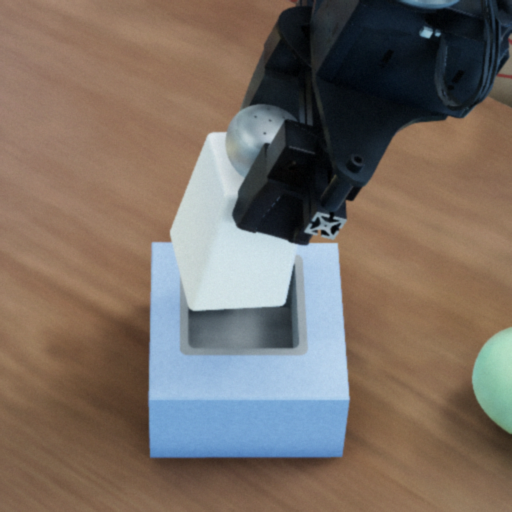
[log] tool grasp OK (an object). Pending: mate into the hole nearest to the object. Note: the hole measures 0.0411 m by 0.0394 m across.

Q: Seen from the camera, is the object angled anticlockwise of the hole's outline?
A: Yes

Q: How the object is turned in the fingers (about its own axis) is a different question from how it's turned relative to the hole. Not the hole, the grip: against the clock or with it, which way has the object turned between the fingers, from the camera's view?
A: against

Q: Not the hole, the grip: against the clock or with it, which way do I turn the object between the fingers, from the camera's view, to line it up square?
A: with

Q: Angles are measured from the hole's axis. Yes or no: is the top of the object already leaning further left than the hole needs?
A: no

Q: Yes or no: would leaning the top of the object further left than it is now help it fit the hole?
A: yes

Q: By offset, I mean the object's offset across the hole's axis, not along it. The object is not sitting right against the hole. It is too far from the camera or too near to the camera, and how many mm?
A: Too near to the camera, by 4.3 mm.

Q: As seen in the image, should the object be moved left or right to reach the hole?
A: Right

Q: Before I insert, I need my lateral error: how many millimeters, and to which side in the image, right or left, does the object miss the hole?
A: 6.2 mm, left
